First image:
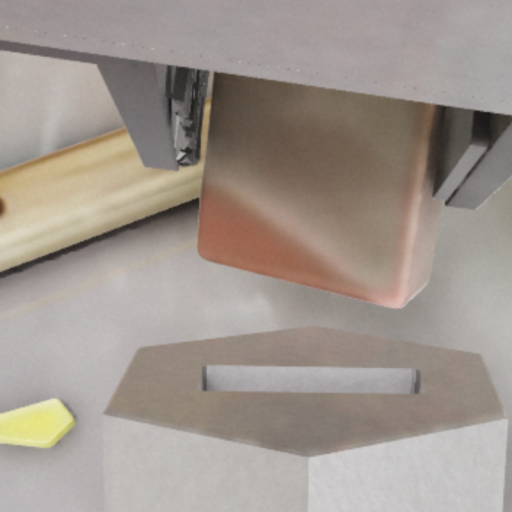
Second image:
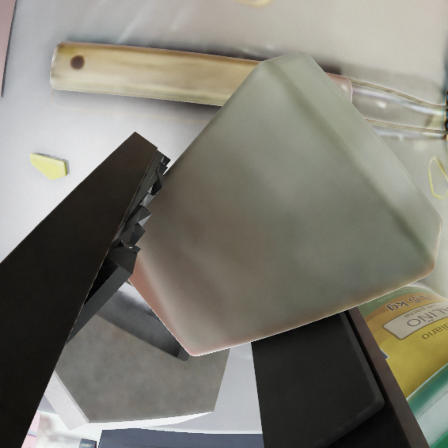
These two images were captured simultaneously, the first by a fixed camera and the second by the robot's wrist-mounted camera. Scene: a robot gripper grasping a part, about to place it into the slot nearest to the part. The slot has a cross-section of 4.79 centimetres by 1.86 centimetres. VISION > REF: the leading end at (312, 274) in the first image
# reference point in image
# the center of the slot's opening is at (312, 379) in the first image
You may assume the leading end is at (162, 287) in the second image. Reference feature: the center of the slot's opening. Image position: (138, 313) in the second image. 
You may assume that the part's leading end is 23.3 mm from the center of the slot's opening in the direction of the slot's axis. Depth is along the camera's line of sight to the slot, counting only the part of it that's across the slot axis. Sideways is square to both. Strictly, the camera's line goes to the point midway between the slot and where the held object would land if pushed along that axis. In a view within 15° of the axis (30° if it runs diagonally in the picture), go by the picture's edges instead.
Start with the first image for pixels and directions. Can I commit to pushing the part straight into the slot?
Not yet. Swing the part's tail end 5° to the left and 9° further from the camera, pivoting on its leading end. Twist it 22° anticlockwise, as seen from its tail end. Then slide it straight in.
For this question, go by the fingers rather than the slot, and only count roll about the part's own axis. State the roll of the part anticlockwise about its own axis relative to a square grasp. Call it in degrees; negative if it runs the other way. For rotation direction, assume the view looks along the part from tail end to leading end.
-23
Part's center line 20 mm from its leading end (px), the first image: (322, 184)
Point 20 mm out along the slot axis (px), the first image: (314, 289)
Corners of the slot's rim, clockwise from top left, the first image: (203, 365), (419, 368), (425, 393), (194, 390)
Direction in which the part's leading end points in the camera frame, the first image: [-0.18, 0.91, 0.38]
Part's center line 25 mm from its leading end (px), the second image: (201, 262)
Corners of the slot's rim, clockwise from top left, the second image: (93, 262), (199, 323), (186, 362), (71, 299)
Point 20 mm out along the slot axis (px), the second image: (159, 291)
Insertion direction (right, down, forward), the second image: [-0.48, 0.67, 0.57]
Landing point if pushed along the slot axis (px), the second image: (136, 313)
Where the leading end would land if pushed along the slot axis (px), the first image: (310, 379)
